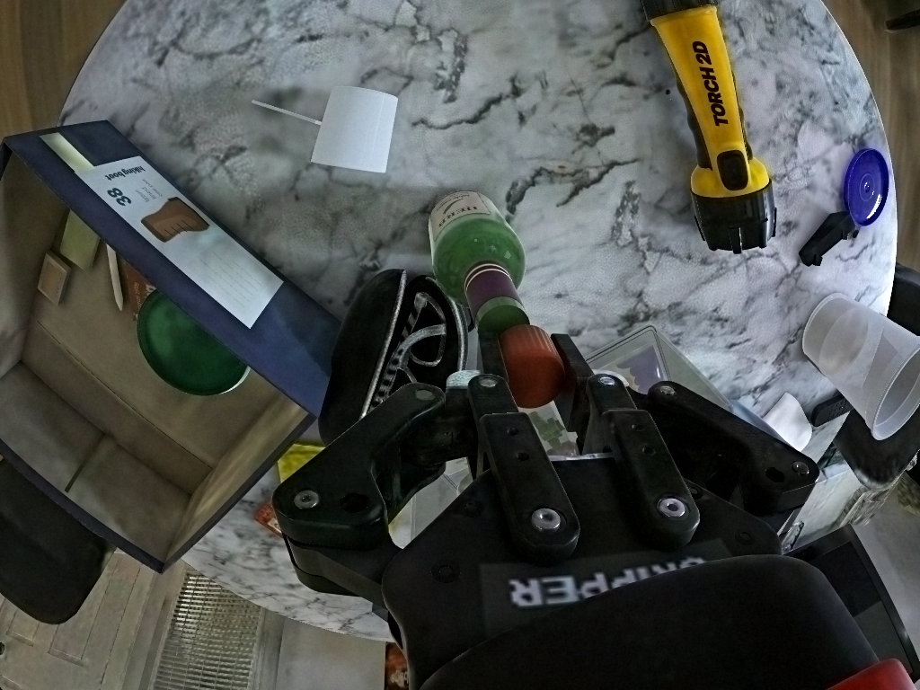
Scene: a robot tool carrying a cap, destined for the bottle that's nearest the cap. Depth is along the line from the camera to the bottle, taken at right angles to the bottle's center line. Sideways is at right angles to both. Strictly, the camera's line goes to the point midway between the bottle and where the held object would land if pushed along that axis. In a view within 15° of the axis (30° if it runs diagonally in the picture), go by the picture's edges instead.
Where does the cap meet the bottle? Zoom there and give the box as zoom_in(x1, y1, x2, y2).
zoom_in(440, 250, 600, 410)
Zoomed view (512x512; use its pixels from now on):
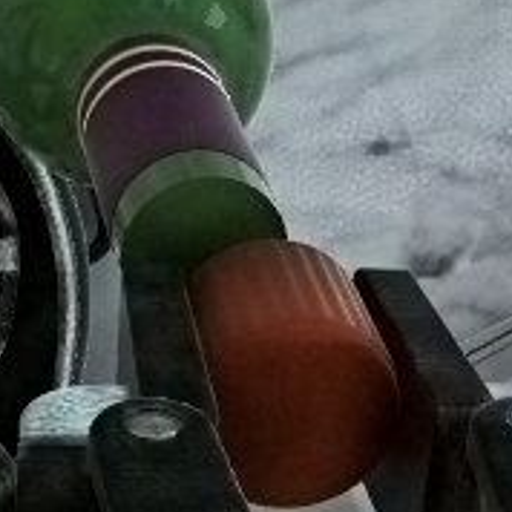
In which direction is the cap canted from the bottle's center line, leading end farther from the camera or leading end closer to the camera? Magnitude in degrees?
farther, 5°
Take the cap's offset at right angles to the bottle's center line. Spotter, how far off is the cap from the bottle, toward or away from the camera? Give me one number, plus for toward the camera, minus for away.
-9.4 mm
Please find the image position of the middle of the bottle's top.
(204, 254)
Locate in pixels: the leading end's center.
(265, 329)
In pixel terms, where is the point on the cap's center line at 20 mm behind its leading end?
(294, 413)
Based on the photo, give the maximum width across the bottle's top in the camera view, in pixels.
172 px
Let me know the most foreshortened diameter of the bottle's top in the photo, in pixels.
148 px
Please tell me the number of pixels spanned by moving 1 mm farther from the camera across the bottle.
7.2
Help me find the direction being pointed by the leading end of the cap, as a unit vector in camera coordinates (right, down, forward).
[-0.03, -0.43, 0.90]
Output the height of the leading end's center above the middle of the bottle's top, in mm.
5.7 mm
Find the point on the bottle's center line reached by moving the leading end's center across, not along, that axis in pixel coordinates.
(213, 277)
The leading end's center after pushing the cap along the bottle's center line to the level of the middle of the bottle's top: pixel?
(255, 306)
